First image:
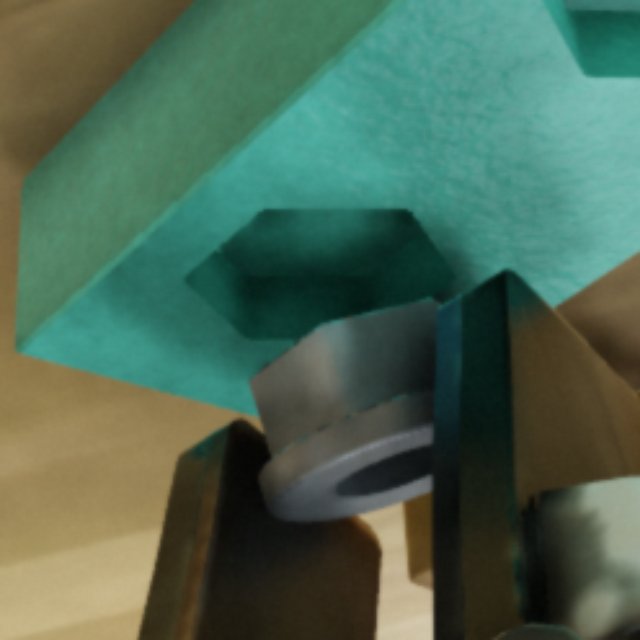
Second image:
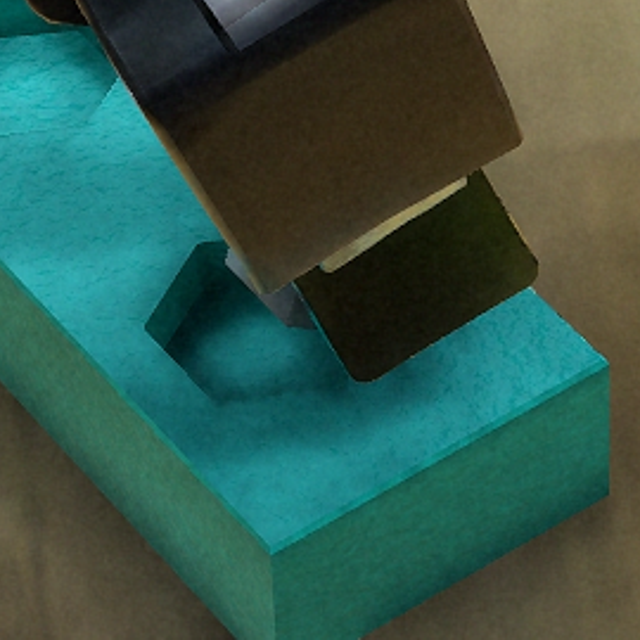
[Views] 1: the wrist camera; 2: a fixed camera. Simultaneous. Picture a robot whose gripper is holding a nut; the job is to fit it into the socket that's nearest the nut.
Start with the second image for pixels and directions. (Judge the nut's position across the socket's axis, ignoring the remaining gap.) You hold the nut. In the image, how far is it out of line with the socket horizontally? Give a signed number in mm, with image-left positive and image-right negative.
-6.2 mm
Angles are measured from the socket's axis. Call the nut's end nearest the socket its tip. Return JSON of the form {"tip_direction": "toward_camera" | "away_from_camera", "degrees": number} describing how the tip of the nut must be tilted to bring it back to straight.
{"tip_direction": "away_from_camera", "degrees": 9}
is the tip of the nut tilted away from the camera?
no
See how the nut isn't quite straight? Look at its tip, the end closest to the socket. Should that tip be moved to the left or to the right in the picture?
Right
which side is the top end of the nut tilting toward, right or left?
right
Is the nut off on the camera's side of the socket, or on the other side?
the other side
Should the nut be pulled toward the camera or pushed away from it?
pulled
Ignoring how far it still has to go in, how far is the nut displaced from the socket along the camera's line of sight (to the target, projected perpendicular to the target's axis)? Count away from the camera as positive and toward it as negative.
+0.9 mm
